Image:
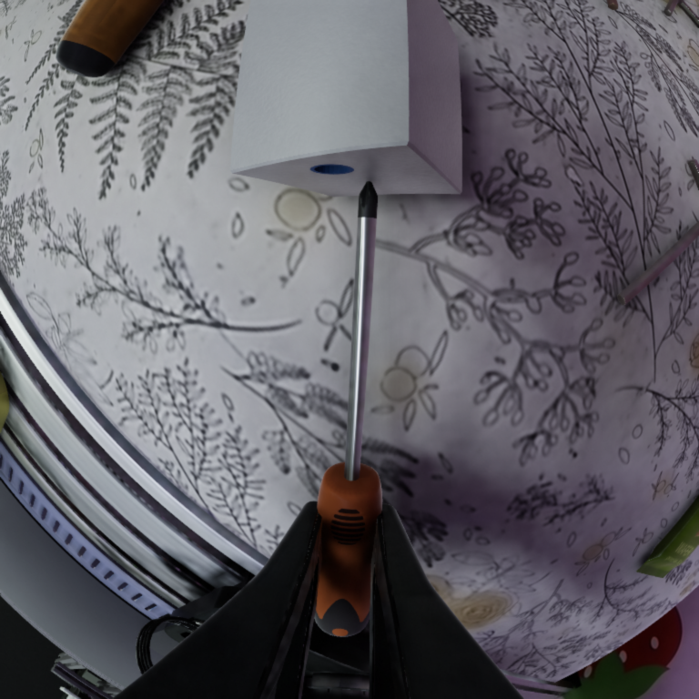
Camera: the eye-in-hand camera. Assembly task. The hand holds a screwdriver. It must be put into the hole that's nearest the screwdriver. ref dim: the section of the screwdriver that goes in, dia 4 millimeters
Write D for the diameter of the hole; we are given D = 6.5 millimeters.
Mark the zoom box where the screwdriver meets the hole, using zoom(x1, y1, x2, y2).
zoom(290, 160, 440, 310)
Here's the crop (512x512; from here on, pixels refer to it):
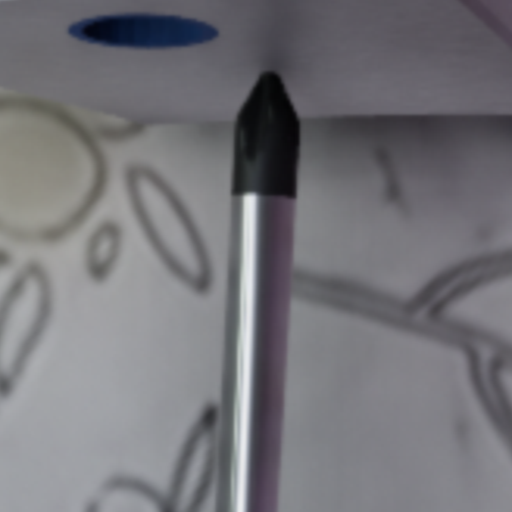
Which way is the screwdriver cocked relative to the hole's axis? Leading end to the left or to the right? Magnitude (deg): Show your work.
Leading end at (270, 73)
20 mm back along its center line: (252, 394)
If it were straight, that would be at (259, 395)
The difference has a component of 6.9 px to the left
At about 16.39 px/mm, that's 6.9 / 16.39 = 0.4 mm
Its back end leans asin(0.4 / 20) = 1° that way, so its leading end points to the right
So: right, 1°
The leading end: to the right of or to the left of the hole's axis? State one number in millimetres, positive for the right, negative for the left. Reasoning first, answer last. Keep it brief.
Leading end at (270, 73), hole at (142, 32)
Gap along the axis ≈ 0.3 mm
Pushed straight in, it lands at (270, 69)
Its miss has a component of 128.1 px to the right
Scale that way ≈ 17.79 px/mm
Offset = 128.1 / 17.79 = 7.2 mm
So: 7.2
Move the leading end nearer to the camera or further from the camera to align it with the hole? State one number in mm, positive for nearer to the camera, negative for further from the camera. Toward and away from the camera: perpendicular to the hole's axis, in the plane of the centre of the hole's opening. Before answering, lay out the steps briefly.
Leading end at (270, 73), hole at (142, 32)
Gap along the axis ≈ 0.3 mm
Pushed straight in, it lands at (270, 69)
Its miss has a component of 33.6 px further from the camera
Scale that way ≈ 3.81 px/mm
Offset = 33.6 / 3.81 = 8.8 mm
So: 8.8
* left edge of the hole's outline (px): (81, 31)
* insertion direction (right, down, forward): [0.03, -0.96, -0.27]
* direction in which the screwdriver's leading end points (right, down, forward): [0.05, -0.95, -0.31]
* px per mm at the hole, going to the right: 18.9
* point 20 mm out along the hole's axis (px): (132, 397)
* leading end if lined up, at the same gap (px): (142, 36)
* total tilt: 3°
